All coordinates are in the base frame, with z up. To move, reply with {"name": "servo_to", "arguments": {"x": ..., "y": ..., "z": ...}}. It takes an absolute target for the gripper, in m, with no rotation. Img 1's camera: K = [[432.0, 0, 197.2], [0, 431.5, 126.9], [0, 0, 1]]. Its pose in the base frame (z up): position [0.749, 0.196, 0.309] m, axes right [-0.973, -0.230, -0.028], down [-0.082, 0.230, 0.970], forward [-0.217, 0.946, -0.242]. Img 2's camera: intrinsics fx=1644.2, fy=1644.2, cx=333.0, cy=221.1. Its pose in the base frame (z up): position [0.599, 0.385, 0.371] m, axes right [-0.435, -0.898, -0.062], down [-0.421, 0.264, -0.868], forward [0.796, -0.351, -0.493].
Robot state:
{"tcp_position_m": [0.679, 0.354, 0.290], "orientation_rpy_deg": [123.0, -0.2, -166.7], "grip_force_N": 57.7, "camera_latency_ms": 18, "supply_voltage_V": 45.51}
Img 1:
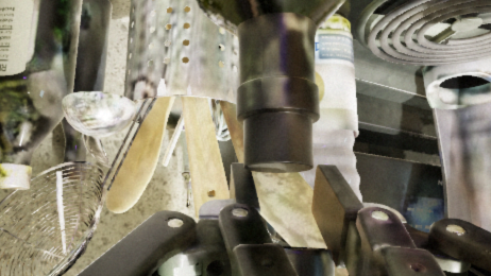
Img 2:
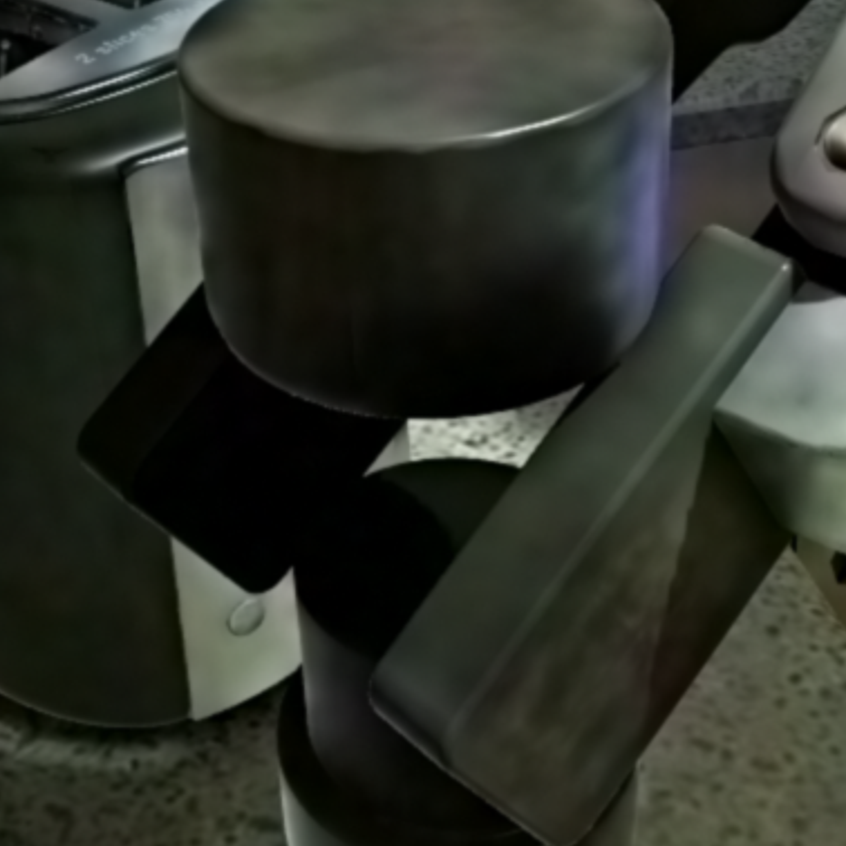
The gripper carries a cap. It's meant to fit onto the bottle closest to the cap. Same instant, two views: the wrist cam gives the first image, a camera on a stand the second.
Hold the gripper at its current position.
{"name": "servo_to", "arguments": {"x": 0.679, "y": 0.354, "z": 0.290}}
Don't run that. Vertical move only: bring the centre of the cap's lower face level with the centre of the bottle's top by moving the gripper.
{"name": "servo_to", "arguments": {"x": 0.679, "y": 0.354, "z": 0.263}}
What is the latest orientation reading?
[123.0, -0.2, -166.7]
